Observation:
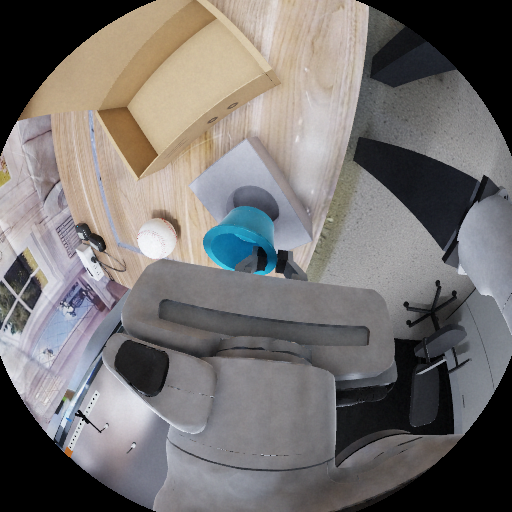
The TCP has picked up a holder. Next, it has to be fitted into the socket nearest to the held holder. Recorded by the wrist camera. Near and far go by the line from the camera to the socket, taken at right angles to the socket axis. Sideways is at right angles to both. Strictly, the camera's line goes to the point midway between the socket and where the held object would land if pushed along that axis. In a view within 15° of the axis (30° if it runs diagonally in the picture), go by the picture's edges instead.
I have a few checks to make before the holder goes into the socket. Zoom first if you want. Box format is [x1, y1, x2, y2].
[190, 130, 320, 260]
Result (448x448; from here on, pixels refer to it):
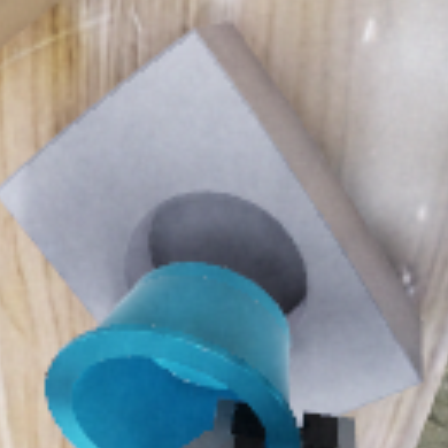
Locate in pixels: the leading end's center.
[207, 329]
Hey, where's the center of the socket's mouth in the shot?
[213, 281]
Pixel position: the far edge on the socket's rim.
[175, 347]
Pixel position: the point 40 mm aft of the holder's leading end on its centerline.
[169, 424]
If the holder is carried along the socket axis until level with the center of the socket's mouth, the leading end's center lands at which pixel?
[222, 302]
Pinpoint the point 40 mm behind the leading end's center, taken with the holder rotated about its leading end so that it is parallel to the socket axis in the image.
[168, 400]
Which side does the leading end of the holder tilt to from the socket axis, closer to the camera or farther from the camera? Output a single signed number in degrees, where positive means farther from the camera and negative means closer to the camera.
-12.1
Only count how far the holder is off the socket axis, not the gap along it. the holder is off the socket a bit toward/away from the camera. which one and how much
away, 5 mm
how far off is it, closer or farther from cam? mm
farther, 5 mm
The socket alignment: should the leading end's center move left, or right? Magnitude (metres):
left, 0.006 m
